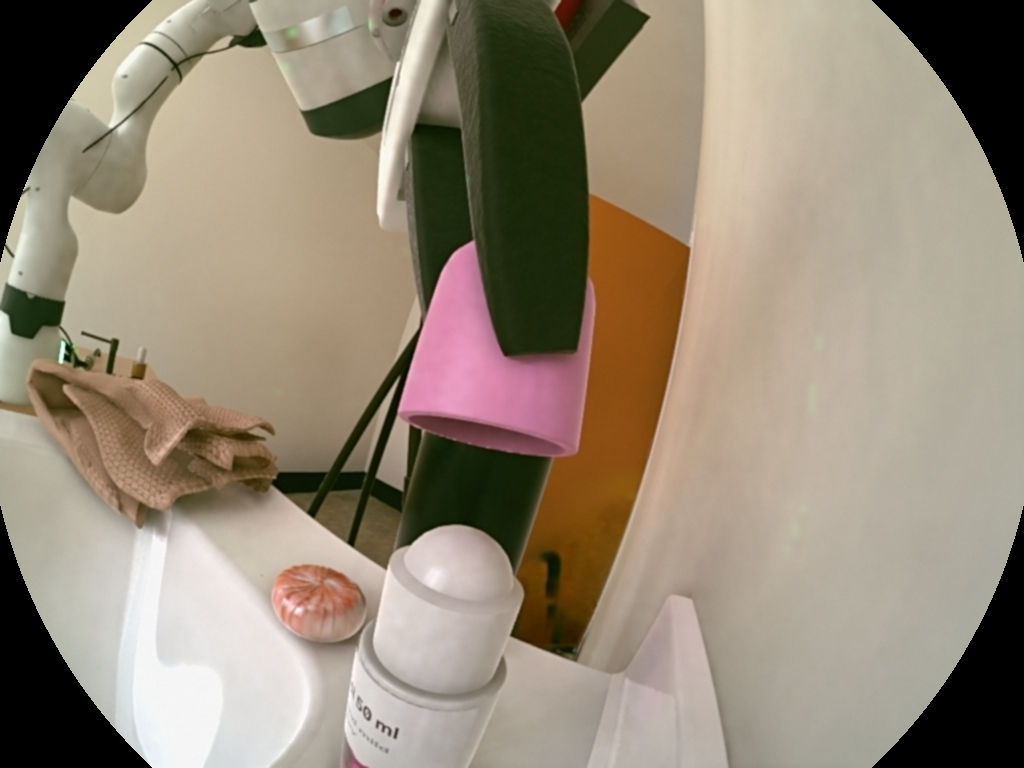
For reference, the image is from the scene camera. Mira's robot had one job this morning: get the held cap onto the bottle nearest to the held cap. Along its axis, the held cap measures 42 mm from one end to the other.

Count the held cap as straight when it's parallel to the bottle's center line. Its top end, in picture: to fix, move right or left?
right

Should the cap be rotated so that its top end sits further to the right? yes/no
yes

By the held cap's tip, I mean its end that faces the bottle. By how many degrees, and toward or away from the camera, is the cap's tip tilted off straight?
13 degrees, toward the camera.

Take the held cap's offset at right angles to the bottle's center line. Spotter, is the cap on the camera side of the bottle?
Yes

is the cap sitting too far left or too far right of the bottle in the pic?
too far left

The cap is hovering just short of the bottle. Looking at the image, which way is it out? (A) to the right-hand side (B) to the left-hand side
B

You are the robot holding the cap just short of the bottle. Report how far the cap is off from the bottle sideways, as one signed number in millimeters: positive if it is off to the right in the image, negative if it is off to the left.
-2.2 mm
